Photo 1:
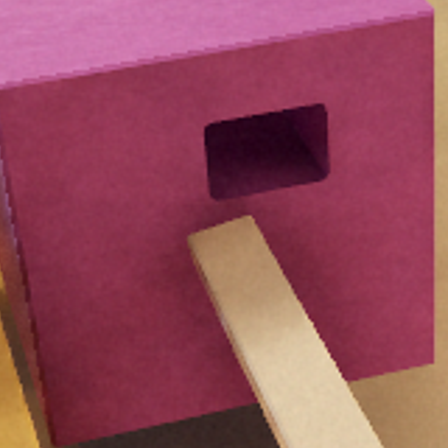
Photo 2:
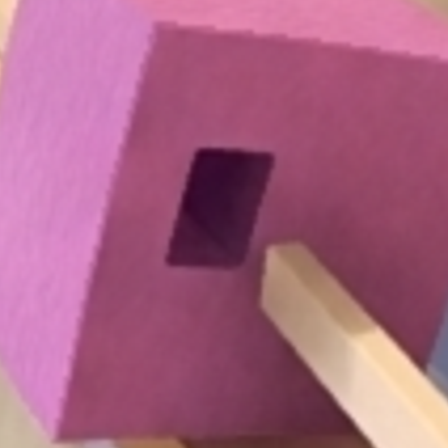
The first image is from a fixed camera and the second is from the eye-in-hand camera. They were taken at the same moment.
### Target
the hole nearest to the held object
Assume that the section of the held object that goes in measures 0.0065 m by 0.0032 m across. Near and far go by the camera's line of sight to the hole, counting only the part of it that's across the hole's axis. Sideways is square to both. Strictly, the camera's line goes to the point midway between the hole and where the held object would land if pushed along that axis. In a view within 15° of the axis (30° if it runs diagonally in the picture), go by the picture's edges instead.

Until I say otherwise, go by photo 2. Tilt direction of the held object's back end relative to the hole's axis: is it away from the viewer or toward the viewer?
Toward
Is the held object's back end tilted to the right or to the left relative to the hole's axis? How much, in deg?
1° left
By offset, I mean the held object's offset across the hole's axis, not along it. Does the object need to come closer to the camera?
Yes.
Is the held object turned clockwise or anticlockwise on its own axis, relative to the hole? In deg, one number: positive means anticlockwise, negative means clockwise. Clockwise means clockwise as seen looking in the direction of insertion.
+9
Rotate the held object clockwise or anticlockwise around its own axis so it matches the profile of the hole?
Clockwise
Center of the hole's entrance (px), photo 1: (267, 152)
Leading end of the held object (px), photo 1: (222, 240)
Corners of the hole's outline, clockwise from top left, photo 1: (202, 124), (326, 101), (330, 179), (210, 202)
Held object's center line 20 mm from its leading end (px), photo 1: (294, 357)
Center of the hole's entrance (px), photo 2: (219, 209)
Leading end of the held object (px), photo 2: (280, 275)
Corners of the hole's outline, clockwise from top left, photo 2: (195, 146), (277, 152), (242, 269), (162, 267)
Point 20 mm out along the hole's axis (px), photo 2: (318, 306)
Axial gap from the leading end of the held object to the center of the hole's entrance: 1.9 mm
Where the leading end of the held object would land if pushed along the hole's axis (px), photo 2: (272, 266)
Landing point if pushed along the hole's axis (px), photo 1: (216, 229)
